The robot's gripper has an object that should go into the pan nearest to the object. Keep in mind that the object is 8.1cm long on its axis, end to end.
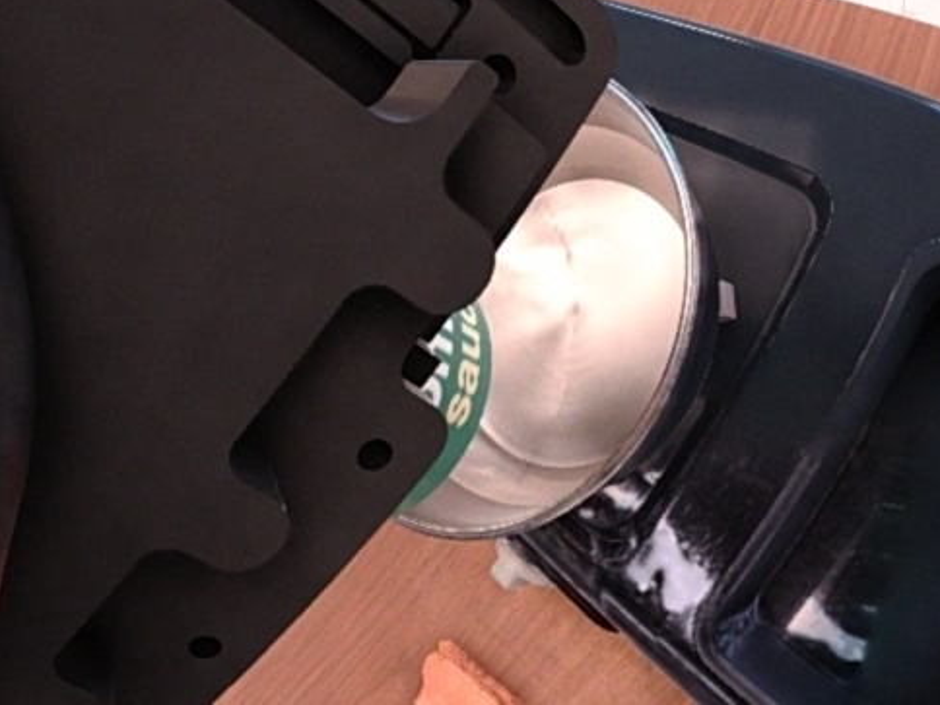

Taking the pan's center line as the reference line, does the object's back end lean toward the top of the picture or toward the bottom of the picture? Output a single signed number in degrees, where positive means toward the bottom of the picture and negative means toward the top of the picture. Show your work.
Leading end at (371, 389)
10 mm back along its center line: (343, 376)
If it were straight, that would be at (339, 384)
The difference has a component of 8.4 px toward the top of the picture
At about 4.47 px/mm, that's 8.4 / 4.47 = 1.9 mm
Its back end leans asin(1.9 / 10) = 11° that way, so its leading end points toward the bottom of the picture
So: -11
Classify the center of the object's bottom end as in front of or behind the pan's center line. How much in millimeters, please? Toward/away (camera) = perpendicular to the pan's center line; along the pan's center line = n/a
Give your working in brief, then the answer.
Leading end at (371, 389), pan at (464, 286)
Gap along the axis ≈ 14.3 mm
Pushed straight in, it lands at (412, 396)
Its miss has a component of 21.7 px away from the viewer
Scale that way ≈ 3.11 px/mm
Offset = 21.7 / 3.11 = 7.0 mm
So: 7.0 mm behind
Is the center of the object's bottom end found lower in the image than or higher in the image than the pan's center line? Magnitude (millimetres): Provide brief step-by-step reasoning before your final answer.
Leading end at (371, 389), pan at (464, 286)
Gap along the axis ≈ 14.3 mm
Pushed straight in, it lands at (412, 396)
Its miss has a component of 119.4 px toward the bottom of the picture
Scale that way ≈ 4.17 px/mm
Offset = 119.4 / 4.17 = 28.6 mm
So: 28.6 mm lower
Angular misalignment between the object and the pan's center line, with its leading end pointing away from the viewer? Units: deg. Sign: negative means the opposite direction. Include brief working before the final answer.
Leading end at (371, 389)
10 mm back along its center line: (343, 376)
If it were straight, that would be at (339, 384)
The difference has a component of 0.6 px toward the viewer
At about 3.05 px/mm, that's 0.6 / 3.05 = 0.2 mm
Its back end leans asin(0.2 / 10) = 1° that way, so its leading end points away from the viewer
So: 1
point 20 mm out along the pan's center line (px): (408, 267)
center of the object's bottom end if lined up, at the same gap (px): (424, 273)
